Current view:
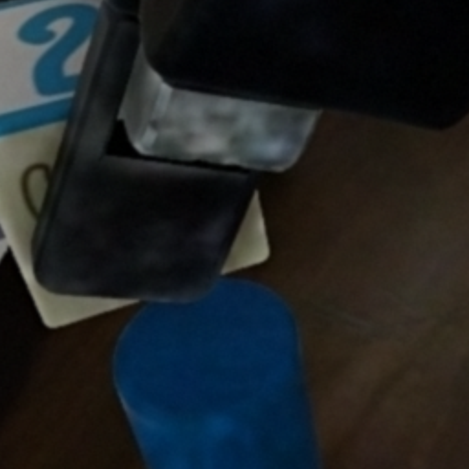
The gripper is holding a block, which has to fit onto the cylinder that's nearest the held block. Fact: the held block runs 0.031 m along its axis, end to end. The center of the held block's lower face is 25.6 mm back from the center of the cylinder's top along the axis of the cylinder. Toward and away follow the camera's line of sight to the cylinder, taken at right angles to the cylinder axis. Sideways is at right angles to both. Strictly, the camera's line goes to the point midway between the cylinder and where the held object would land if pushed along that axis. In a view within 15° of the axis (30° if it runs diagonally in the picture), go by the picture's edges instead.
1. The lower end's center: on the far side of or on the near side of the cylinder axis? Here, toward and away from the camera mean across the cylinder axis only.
Far side
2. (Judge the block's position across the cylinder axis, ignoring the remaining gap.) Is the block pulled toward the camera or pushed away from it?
pushed
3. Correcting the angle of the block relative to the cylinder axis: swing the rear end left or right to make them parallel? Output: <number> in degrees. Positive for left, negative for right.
-1
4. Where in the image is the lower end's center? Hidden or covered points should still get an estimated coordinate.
[142, 224]
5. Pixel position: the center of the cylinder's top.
[205, 343]
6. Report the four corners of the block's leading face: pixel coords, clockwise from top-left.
[26, 189], [218, 133], [273, 262], [47, 337]
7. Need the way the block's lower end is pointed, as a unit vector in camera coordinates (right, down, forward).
[0.07, 0.78, 0.63]
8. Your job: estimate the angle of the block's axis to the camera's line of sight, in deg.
49 deg
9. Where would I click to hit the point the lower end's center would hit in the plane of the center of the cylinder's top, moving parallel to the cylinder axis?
[178, 342]
